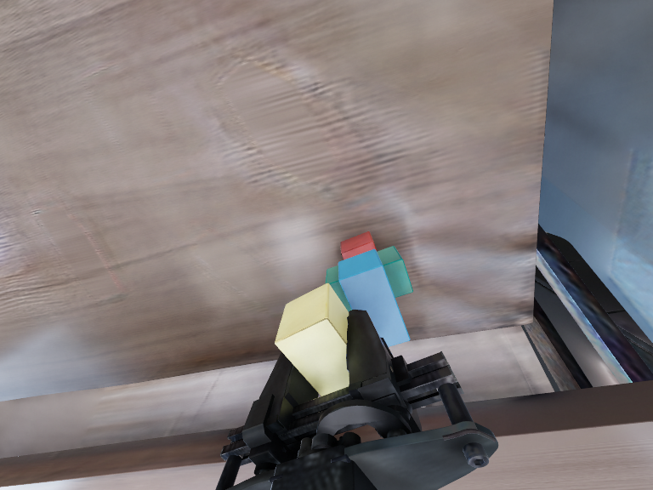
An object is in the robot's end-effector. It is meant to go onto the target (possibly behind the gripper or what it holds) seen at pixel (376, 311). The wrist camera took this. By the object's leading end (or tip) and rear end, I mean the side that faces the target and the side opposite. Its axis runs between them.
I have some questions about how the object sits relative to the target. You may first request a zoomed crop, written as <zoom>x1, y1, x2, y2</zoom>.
<zoom>220, 160, 480, 420</zoom>
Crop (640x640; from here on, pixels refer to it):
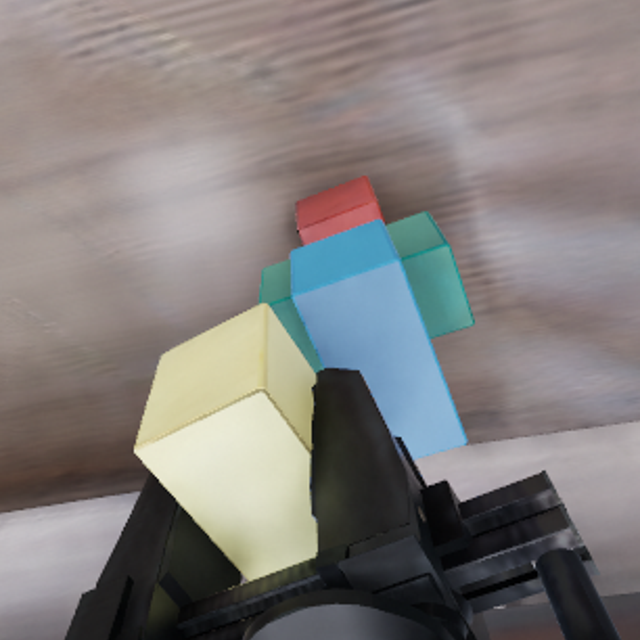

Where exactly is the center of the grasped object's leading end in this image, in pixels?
[280, 420]

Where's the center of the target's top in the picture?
[383, 373]

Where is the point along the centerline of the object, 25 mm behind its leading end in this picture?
[282, 511]

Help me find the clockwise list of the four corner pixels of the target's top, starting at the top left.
[288, 295], [400, 256], [471, 445], [369, 474]

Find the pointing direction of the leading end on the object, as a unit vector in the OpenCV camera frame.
[0.01, -0.39, 0.92]

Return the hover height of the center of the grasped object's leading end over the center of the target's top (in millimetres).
16 mm

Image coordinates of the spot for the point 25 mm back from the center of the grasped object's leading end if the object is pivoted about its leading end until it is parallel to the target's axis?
[278, 507]

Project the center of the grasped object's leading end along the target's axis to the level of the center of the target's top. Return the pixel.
[281, 378]

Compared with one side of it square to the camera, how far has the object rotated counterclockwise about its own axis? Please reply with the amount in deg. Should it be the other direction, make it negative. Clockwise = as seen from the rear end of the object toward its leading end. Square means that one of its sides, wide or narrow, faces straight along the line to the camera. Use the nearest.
29

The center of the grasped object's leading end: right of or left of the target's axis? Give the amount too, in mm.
left, 27 mm

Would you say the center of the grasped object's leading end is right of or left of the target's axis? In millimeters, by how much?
left, 27 mm

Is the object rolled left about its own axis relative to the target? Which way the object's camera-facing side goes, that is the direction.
yes

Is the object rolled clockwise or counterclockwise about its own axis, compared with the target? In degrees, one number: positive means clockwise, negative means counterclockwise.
-8
